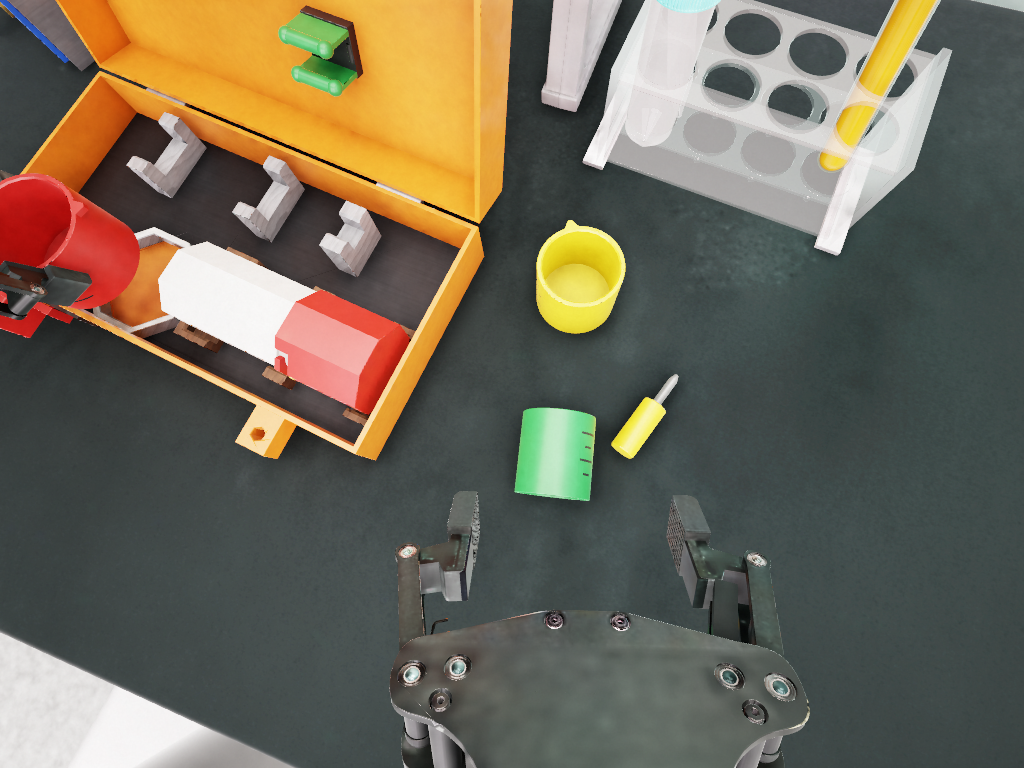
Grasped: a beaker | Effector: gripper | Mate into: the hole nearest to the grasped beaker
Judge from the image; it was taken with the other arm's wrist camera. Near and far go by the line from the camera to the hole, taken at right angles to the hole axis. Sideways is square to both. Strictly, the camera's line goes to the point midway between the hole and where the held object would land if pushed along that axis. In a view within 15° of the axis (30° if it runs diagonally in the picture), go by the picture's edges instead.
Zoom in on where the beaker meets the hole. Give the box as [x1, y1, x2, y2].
[0, 150, 320, 470]
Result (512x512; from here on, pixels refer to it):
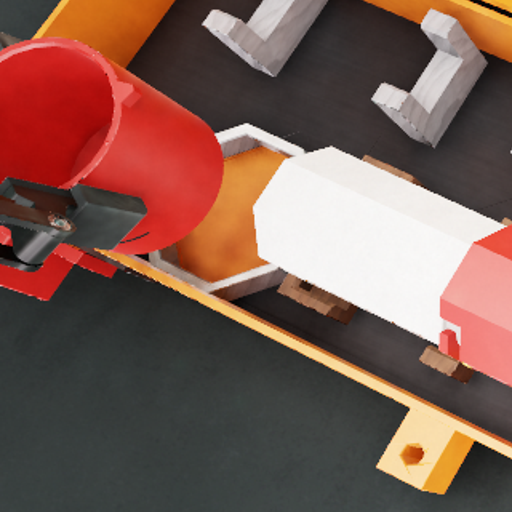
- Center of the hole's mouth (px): (226, 205)
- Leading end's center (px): (147, 179)
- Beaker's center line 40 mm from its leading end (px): (37, 122)
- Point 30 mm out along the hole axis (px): (164, 169)
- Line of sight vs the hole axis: 44°
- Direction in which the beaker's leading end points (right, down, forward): [0.04, 0.20, 0.98]
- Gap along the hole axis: 31 mm
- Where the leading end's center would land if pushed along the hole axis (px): (213, 216)

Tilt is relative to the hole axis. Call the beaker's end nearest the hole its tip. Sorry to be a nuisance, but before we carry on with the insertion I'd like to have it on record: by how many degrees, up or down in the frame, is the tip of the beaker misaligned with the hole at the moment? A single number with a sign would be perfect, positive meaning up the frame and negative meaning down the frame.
+2°

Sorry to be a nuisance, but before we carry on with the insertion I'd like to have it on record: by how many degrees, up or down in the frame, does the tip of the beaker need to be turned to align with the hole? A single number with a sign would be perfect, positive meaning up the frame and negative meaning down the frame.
-2°

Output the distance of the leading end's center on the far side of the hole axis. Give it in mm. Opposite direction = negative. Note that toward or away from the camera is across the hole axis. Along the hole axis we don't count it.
+2

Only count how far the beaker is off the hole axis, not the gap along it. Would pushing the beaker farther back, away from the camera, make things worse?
Yes

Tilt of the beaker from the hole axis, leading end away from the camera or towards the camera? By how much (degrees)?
Away, 1°
